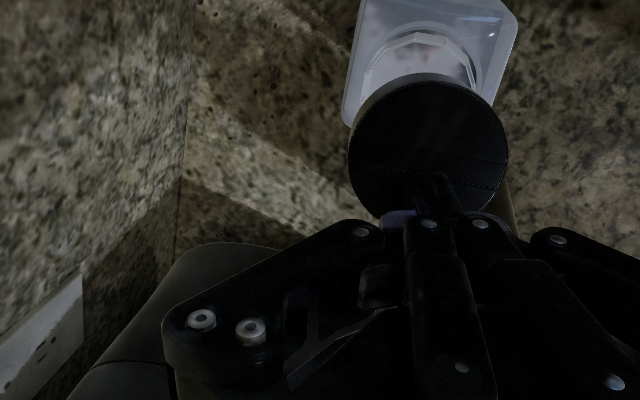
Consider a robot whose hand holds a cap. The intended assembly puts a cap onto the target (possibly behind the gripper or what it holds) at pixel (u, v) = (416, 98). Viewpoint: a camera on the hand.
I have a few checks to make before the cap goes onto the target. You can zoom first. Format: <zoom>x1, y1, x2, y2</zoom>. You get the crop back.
<zoom>260, 0, 580, 320</zoom>
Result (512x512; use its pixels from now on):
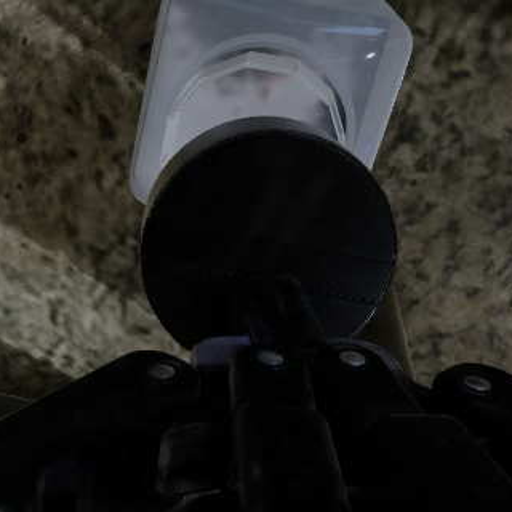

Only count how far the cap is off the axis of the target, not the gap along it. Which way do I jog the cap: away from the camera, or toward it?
toward

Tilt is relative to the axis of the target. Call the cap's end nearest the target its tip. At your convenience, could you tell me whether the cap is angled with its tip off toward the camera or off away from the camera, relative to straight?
Away

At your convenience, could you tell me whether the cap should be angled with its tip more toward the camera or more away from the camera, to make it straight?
Toward

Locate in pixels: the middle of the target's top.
[249, 157]

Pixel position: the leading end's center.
[256, 232]

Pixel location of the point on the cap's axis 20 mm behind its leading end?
[266, 259]

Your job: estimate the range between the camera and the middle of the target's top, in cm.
21.4 cm

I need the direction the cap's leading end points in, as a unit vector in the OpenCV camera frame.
[0.08, -0.40, 0.91]

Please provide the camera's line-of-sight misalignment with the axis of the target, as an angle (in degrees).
15.7°

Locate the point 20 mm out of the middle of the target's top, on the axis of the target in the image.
[244, 179]

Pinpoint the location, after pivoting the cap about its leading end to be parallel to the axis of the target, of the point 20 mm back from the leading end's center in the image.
[250, 265]

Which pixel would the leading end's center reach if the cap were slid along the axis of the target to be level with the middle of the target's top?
[262, 195]
